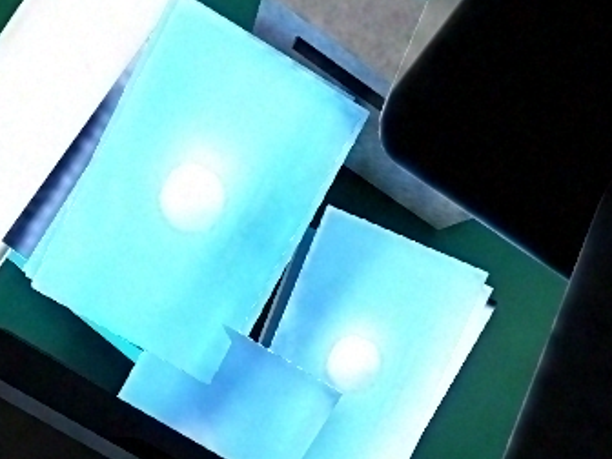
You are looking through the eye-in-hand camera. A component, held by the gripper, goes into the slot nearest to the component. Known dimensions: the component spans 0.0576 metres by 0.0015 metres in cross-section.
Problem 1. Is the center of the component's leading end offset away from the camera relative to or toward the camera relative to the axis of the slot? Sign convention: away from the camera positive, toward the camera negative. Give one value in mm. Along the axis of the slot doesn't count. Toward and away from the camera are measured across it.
2

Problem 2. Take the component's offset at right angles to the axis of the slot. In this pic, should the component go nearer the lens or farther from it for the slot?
Nearer

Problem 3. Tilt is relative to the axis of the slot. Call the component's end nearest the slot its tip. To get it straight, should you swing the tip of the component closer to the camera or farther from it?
farther

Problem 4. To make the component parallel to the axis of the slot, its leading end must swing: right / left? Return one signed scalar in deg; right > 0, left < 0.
1.1

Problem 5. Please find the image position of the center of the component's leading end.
(260, 344)

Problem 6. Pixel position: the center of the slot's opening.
(385, 107)

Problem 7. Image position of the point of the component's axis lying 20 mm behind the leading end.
(225, 402)

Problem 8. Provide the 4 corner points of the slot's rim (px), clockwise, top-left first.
(296, 34), (480, 167), (467, 173), (290, 47)

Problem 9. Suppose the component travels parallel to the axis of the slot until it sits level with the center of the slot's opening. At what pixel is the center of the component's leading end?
(401, 120)
